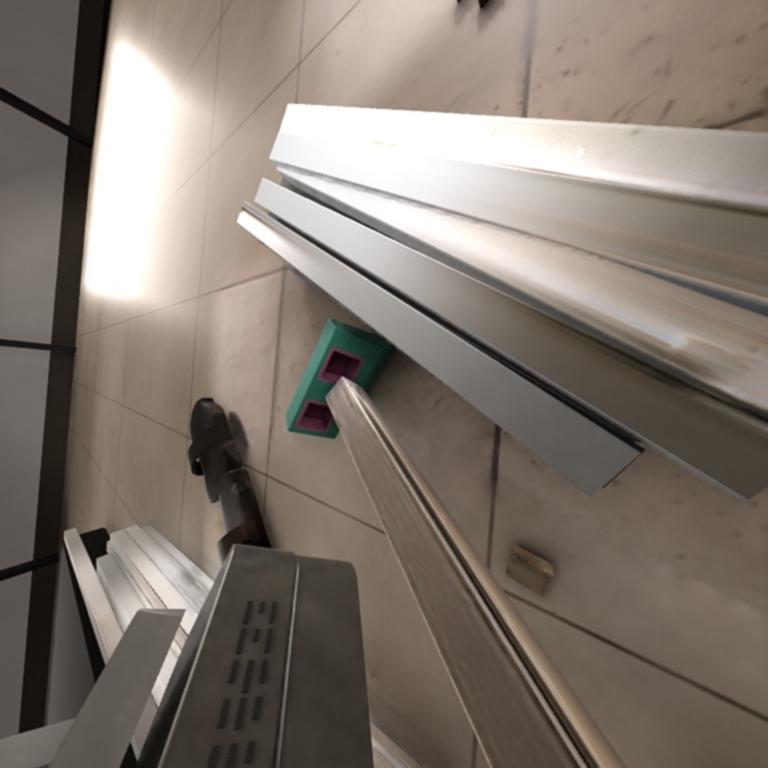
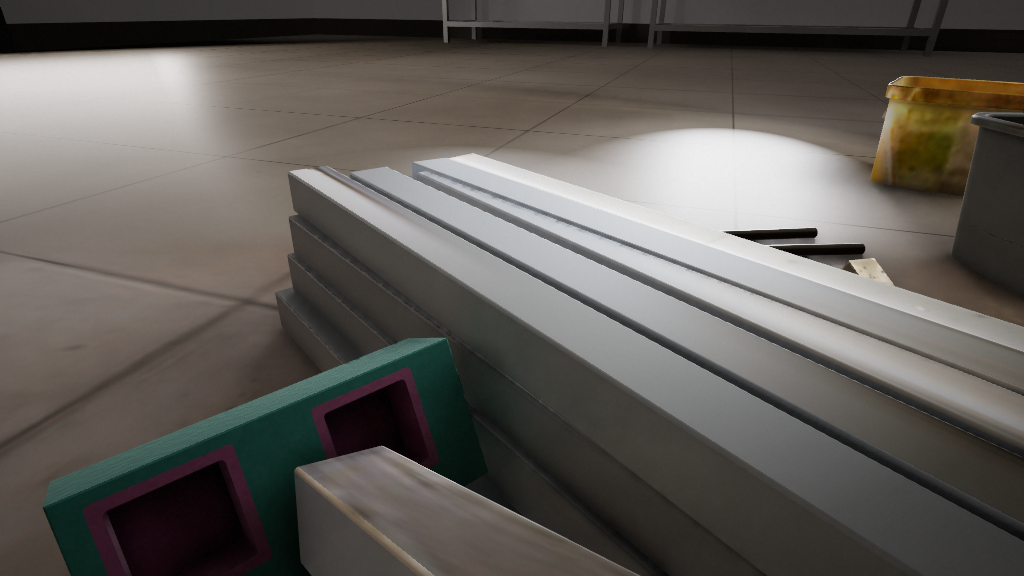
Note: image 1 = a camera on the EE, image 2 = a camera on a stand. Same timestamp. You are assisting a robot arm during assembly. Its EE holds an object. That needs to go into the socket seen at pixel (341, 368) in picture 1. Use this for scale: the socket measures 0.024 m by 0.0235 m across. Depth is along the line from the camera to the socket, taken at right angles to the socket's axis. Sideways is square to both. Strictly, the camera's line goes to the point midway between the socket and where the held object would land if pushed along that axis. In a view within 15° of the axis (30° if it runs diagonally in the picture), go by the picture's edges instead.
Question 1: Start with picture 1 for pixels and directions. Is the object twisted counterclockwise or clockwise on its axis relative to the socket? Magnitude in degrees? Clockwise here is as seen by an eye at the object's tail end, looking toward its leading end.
clockwise, 13°
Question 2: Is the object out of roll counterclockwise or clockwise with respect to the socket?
clockwise
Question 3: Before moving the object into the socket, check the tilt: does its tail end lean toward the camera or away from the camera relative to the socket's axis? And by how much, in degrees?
away, 3°
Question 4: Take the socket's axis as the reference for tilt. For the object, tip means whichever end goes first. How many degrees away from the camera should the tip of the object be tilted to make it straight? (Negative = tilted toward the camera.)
3°
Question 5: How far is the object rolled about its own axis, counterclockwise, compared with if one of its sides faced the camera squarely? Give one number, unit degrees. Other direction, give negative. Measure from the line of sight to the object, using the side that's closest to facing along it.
26
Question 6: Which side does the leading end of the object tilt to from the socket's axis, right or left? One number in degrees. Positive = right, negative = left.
-2
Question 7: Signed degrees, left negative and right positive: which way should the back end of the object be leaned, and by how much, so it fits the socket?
-2°
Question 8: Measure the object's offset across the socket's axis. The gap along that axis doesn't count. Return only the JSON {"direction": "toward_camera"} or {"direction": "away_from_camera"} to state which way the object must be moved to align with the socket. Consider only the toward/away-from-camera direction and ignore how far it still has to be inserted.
{"direction": "toward_camera"}
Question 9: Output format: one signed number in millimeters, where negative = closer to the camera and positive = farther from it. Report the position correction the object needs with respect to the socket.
-16.3
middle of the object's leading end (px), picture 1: (344, 393)
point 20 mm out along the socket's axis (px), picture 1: (348, 380)
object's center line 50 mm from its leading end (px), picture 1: (368, 434)
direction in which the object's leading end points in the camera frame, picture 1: [-0.42, -0.50, 0.76]
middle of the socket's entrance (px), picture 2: (379, 437)
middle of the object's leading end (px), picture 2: (344, 502)
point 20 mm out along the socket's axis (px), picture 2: (413, 449)
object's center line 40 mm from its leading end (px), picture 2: (425, 566)
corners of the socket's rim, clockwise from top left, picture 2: (323, 414), (404, 378), (429, 457), (352, 501)
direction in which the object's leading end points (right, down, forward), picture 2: [-0.61, 0.01, 0.79]
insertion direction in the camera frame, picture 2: [-0.60, 0.07, 0.80]
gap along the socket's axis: 7.7 mm
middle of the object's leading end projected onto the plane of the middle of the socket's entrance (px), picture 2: (333, 495)
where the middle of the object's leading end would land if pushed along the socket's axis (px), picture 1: (342, 388)
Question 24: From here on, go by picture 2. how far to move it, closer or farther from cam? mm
farther, 3.8 mm
